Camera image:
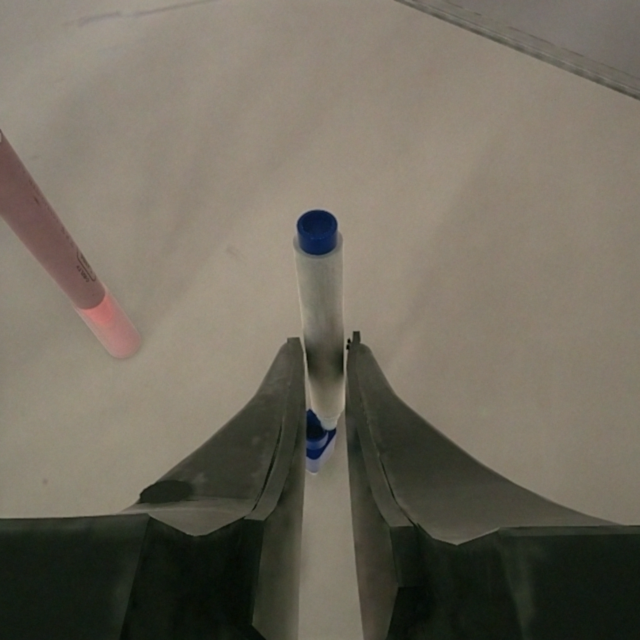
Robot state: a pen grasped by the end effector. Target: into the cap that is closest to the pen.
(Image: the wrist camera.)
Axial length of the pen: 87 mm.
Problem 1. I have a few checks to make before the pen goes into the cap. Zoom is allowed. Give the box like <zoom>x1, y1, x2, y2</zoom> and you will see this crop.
<zoom>280, 380, 380, 480</zoom>
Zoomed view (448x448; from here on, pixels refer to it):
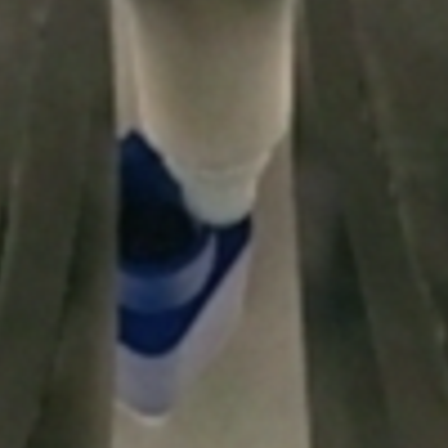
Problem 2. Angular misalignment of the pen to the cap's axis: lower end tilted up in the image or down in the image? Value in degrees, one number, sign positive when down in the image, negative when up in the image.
10
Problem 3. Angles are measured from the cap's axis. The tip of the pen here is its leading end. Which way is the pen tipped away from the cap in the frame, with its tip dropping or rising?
dropping
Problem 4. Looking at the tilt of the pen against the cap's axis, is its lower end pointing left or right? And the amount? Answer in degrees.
3° right
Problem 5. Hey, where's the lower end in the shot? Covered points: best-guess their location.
x=221, y=213
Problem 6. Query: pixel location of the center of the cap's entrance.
x=150, y=211
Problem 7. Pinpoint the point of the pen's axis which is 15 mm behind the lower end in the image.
x=214, y=110
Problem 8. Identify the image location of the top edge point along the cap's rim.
x=150, y=157
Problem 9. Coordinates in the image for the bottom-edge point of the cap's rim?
x=149, y=265
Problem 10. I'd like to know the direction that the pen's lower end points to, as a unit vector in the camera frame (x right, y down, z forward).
[0.04, 0.57, 0.82]
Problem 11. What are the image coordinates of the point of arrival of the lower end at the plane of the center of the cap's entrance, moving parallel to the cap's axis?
x=220, y=215
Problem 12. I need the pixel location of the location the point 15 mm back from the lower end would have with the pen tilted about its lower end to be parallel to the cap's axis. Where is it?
x=227, y=150
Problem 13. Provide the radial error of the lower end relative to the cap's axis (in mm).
4.8
